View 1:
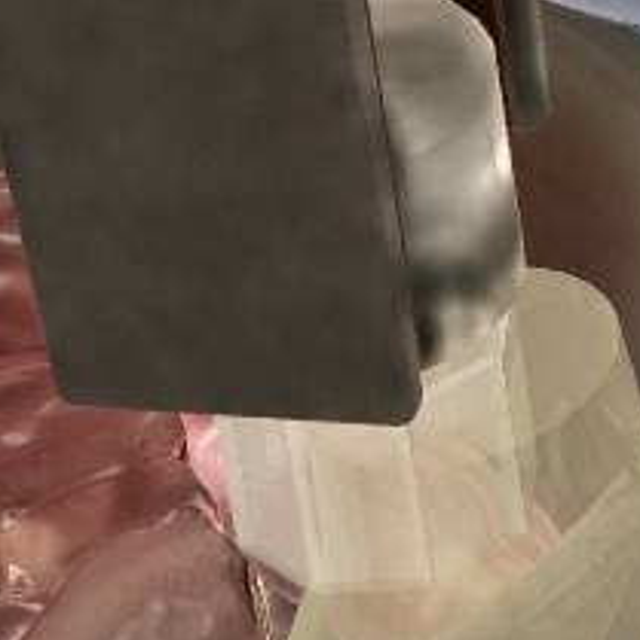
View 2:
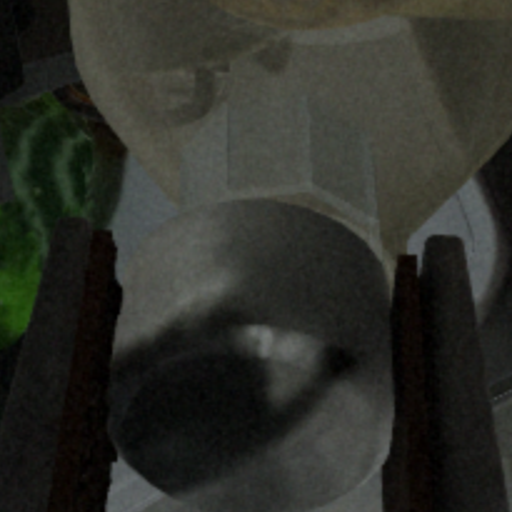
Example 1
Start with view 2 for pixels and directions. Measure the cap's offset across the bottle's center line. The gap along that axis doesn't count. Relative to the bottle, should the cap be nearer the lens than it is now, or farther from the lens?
Farther
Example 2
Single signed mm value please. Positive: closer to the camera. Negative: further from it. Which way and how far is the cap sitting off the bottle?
0.6
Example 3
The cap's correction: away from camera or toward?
Away from the camera.
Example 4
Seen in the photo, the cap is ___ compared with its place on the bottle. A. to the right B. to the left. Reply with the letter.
B
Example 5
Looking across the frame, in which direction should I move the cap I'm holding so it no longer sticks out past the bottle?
To the right.
